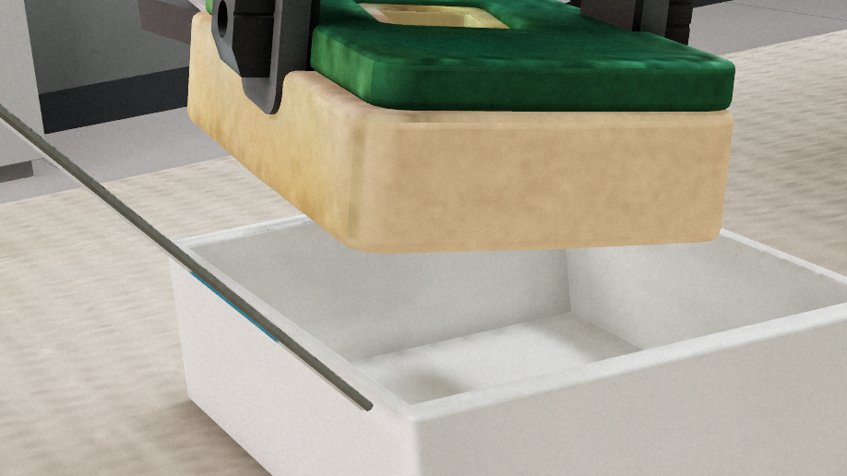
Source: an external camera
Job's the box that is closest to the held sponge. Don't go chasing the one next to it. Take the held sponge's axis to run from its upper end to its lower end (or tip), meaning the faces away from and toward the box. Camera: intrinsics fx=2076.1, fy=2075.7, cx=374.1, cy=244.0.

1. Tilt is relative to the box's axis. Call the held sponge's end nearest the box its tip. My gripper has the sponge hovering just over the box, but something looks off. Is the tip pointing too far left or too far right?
Too far left.
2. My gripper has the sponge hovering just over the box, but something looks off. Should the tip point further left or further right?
Further right.
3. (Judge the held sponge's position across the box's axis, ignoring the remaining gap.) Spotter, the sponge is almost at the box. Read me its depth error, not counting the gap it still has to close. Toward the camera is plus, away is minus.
+4.4 mm
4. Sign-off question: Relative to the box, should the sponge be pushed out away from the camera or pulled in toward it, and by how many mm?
Out away from the camera, 4.4 mm
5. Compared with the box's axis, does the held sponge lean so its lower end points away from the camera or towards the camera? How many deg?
towards, 1°
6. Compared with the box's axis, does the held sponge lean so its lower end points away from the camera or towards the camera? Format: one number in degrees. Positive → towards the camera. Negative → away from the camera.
1
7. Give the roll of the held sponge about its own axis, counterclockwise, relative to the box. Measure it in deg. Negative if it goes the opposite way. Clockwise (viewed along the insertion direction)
-1
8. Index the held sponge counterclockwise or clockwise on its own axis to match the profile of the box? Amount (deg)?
counterclockwise, 1°
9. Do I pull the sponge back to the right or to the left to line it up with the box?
right
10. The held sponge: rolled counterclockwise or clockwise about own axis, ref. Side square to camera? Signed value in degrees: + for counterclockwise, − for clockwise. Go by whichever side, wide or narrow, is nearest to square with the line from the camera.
22
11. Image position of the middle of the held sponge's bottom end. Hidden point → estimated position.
(432, 174)
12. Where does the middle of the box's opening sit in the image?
(494, 266)
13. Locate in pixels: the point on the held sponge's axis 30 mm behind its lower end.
(445, 11)
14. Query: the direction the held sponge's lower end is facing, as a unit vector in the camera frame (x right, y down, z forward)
[-0.07, 0.97, 0.24]
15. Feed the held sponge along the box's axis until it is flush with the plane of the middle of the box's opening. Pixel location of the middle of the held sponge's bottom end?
(443, 277)
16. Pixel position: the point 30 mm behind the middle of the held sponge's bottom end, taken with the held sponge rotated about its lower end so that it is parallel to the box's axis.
(415, 12)
